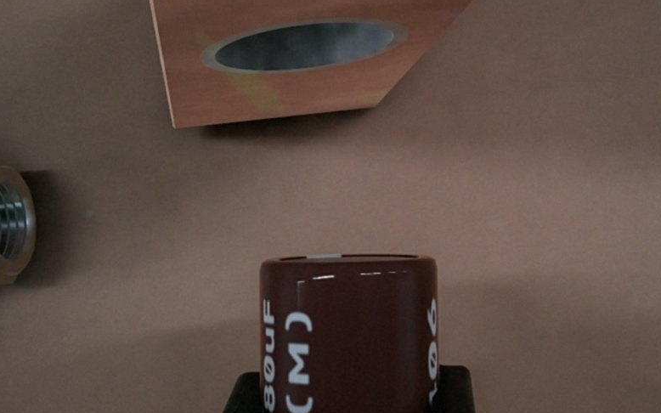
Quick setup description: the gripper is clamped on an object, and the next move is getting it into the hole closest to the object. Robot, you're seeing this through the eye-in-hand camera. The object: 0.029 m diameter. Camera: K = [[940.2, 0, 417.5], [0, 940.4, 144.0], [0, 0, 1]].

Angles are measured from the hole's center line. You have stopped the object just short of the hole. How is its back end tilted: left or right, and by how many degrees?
Left, 7°
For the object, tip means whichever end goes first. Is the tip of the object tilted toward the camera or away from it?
toward
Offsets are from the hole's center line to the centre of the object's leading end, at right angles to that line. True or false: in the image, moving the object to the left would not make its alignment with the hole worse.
True
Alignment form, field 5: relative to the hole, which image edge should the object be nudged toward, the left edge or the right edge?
Left edge
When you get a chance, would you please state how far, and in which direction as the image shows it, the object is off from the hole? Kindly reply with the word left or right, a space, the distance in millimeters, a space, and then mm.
right 2.4 mm
